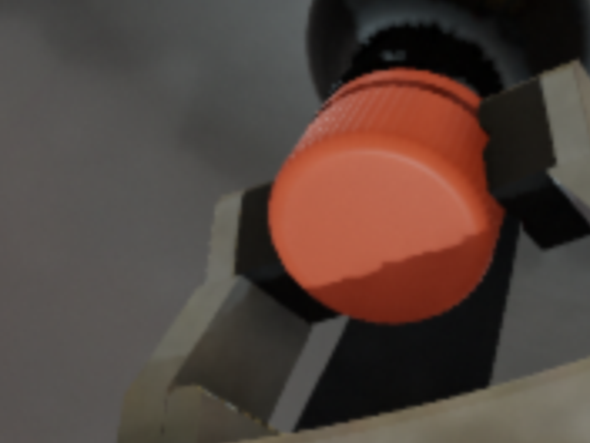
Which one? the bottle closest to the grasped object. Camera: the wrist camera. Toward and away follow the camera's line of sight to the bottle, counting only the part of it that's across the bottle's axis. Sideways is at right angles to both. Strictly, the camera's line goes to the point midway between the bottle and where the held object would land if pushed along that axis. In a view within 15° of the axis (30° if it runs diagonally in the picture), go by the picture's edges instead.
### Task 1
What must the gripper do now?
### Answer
Swing the grasped object's back end 3° nearer to the camera, pivoting on its leading end. Move the grasped object 2.8 mm to the left and 2.6 mm nearer to the camera. Then slide it straight on.
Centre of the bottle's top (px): (402, 137)
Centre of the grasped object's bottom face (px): (409, 164)
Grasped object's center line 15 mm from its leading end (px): (386, 213)
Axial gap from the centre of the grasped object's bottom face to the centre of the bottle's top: 1.8 mm
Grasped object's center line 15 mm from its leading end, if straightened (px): (388, 207)
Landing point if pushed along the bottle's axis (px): (411, 159)
